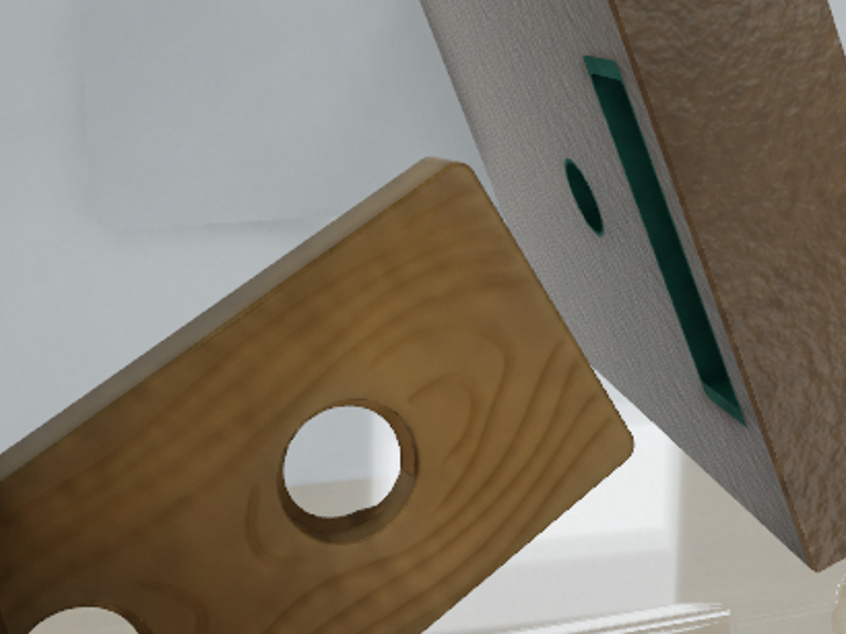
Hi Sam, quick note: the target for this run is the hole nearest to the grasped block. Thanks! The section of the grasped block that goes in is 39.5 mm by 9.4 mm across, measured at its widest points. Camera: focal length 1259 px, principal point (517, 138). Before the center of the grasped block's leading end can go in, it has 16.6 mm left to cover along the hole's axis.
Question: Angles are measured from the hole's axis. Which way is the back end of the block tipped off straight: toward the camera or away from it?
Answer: The back end is tipped toward the camera.
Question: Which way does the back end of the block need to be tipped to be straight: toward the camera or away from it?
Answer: The back end needs to be tipped away from the camera.
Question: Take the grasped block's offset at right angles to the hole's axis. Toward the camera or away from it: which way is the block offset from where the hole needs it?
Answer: Toward
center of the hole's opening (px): (664, 240)
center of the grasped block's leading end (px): (540, 300)
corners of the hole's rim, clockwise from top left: (589, 73), (621, 80), (739, 409), (701, 381)
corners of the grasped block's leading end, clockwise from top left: (434, 148), (466, 155), (643, 449), (604, 426)
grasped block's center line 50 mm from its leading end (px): (146, 604)
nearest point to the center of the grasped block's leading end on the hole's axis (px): (535, 300)
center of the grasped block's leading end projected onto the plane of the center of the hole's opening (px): (672, 238)
